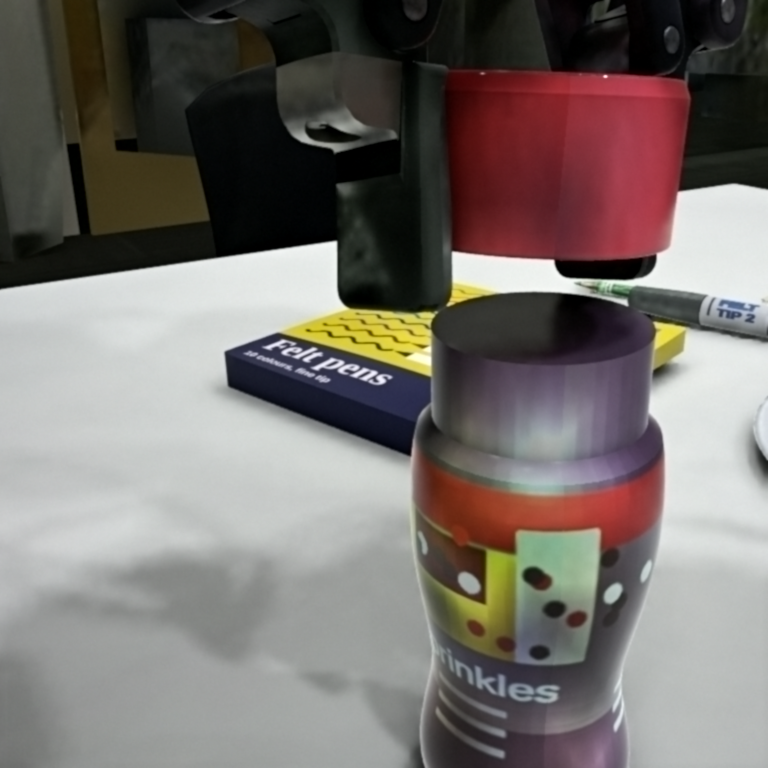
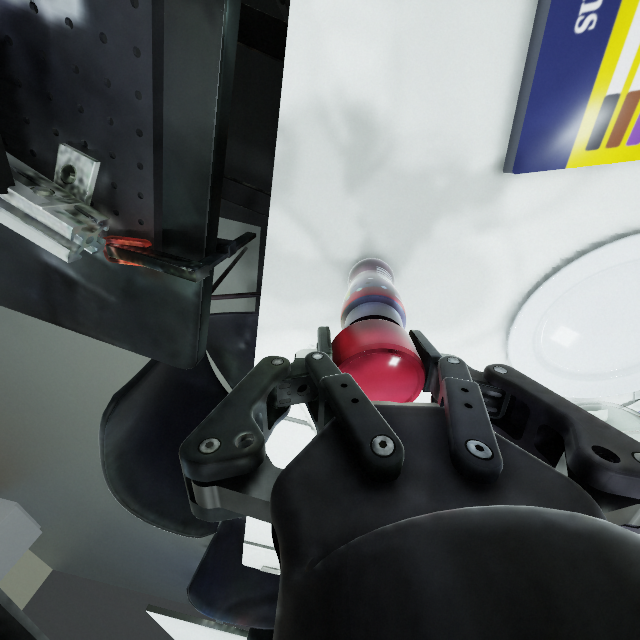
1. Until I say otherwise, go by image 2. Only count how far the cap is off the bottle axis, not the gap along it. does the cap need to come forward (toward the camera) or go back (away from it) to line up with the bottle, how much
back, 2.6 mm
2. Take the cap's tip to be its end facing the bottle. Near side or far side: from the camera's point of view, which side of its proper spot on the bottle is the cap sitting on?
Near side
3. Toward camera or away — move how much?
2.6 mm away from the camera.
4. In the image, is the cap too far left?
Yes
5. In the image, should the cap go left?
No
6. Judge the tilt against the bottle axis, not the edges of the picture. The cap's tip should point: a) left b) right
b
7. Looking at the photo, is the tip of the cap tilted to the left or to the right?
To the left.
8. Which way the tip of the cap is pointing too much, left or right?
It points too much to the left.
